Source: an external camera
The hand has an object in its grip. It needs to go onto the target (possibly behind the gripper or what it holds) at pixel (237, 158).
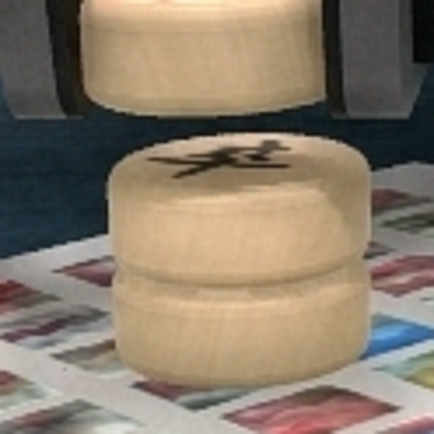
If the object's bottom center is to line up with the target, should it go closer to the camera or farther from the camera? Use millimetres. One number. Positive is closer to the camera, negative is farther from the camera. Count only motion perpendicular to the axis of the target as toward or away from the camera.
-5.8
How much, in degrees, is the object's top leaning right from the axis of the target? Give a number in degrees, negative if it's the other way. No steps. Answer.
0
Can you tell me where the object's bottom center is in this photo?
[219, 91]
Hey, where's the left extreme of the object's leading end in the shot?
[84, 99]
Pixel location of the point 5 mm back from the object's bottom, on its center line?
[217, 37]
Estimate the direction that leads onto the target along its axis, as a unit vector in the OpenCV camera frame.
[0.07, 0.92, 0.38]
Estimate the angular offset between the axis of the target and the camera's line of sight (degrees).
77
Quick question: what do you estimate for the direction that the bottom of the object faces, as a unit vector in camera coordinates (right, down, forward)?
[0.07, 0.92, 0.38]
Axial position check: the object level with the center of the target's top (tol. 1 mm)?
No
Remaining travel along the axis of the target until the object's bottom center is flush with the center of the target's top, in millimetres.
7.7 mm
